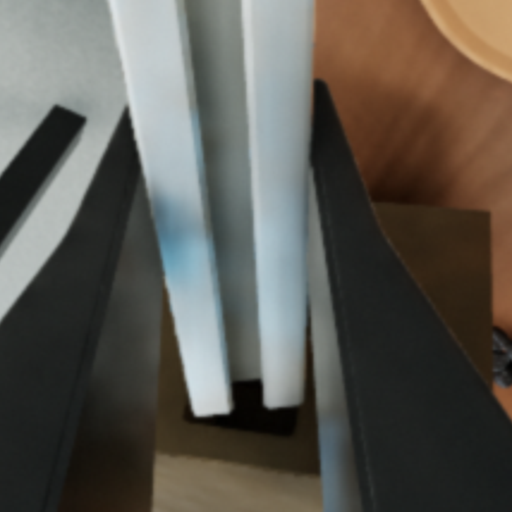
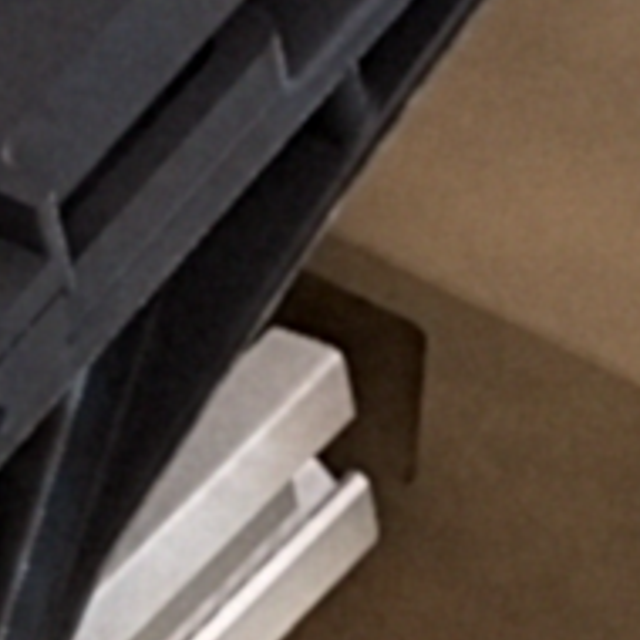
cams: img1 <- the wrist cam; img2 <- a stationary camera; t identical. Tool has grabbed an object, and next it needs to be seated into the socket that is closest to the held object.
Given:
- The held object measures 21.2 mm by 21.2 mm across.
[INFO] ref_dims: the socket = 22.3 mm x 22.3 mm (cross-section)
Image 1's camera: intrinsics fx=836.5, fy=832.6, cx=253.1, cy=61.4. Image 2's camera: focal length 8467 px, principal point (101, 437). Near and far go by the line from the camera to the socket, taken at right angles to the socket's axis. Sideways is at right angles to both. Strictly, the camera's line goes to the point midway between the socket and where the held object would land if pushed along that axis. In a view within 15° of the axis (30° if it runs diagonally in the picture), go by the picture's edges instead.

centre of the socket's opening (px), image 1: (248, 376)
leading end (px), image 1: (243, 356)
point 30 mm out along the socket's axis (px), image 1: (228, 288)
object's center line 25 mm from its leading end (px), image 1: (238, 292)
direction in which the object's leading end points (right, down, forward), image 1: [0.03, 0.70, 0.71]
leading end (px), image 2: (259, 412)
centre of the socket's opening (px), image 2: (306, 353)
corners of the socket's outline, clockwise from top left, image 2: (196, 215), (428, 329), (414, 489), (188, 377)
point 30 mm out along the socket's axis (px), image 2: (120, 599)
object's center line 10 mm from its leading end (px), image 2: (187, 483)
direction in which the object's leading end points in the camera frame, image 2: [0.60, -0.59, 0.54]
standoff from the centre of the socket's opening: 7.5 mm
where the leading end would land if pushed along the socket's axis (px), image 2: (305, 352)
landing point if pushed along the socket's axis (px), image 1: (248, 376)
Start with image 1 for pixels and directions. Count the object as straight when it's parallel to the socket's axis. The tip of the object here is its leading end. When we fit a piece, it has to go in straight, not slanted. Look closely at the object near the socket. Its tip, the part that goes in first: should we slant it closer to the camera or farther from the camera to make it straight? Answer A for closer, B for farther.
A
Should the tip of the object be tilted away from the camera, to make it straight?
No
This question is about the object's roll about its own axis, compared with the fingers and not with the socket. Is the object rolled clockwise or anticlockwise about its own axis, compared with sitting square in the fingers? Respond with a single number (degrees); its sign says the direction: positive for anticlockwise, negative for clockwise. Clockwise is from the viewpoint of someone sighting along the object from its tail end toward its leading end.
6
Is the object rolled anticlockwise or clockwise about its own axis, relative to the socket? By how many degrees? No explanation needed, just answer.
17° anticlockwise
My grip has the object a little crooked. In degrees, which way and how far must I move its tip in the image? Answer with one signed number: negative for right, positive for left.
-4°
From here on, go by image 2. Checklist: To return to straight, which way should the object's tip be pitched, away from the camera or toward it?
The tip should be pitched 2° toward the camera.
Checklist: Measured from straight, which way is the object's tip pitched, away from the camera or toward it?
The tip is pitched 2° away from the camera.
